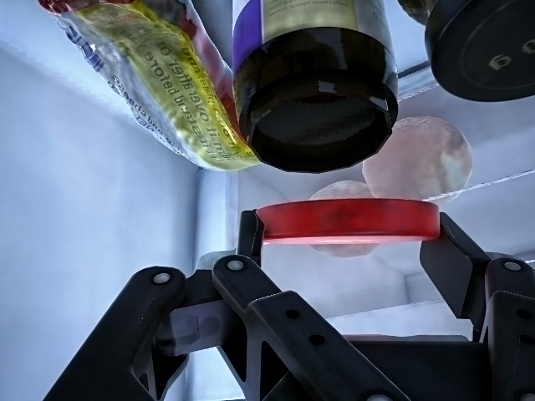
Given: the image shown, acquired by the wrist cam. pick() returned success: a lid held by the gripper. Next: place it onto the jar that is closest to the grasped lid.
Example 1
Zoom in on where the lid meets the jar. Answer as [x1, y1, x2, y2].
[90, 71, 420, 401]
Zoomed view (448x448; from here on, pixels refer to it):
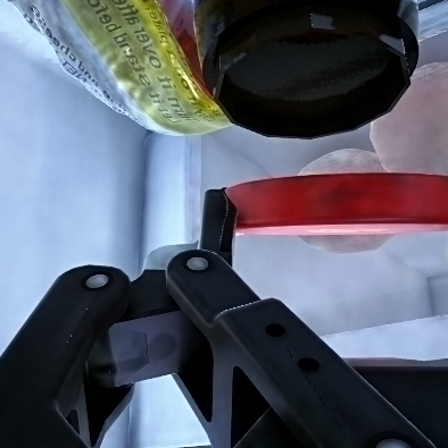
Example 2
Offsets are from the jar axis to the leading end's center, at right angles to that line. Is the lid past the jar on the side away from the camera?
No
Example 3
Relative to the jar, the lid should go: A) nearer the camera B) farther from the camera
B
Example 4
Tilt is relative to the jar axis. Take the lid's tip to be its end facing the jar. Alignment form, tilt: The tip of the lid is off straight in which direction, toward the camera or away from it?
The tip is off straight by 18° toward the camera.
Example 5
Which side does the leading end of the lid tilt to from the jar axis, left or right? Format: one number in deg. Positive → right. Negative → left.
4
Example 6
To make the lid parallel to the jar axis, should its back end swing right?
Yes
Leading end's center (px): (344, 188)
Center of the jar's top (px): (311, 91)
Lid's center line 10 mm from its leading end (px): (346, 226)
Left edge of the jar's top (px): (215, 103)
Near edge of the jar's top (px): (302, 29)
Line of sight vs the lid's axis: 84°
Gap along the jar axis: 33 mm
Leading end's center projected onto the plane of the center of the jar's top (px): (332, 84)
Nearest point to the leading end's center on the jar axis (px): (321, 195)
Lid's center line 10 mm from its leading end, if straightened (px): (349, 224)
